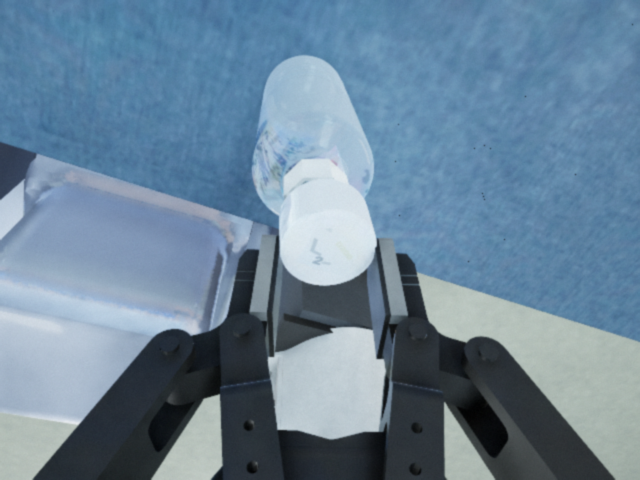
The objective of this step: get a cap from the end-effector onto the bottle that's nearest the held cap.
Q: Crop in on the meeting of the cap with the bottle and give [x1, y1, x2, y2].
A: [250, 130, 410, 290]
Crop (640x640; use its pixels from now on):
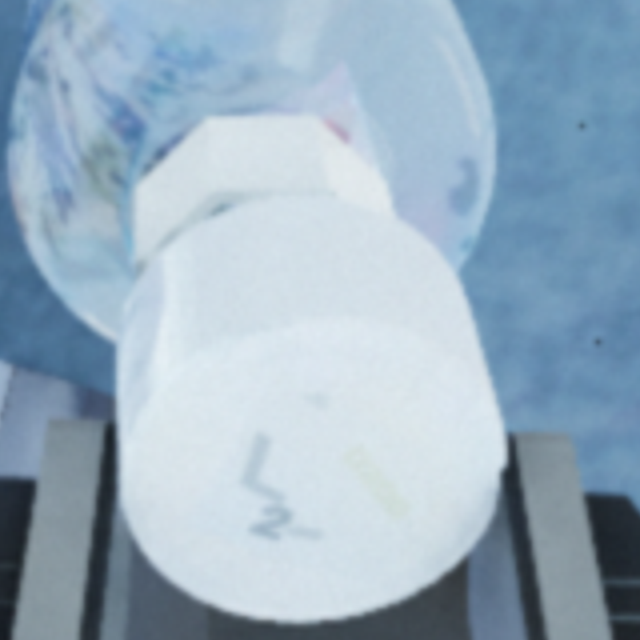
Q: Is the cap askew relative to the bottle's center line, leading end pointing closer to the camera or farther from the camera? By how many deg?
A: 5 deg closer
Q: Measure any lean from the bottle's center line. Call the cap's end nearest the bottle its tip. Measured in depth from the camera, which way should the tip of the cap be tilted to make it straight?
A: Away from the camera
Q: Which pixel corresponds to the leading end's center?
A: [293, 341]
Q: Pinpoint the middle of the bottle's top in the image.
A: [272, 313]
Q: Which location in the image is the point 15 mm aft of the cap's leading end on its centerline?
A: [308, 441]
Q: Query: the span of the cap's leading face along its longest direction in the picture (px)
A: 352
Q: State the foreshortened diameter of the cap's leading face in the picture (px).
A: 286
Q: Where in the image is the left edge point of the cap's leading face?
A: [118, 363]
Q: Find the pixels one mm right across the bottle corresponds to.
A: 10.5
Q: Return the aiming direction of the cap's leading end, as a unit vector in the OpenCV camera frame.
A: [-0.08, -0.62, 0.78]
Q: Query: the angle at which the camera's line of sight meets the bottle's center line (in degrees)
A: 29
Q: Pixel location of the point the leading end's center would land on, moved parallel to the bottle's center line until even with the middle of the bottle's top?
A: [290, 315]
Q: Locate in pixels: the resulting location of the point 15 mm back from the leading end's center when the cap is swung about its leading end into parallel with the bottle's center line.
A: [304, 428]
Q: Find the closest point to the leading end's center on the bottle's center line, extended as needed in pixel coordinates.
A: [275, 339]
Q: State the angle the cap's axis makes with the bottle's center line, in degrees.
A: 6
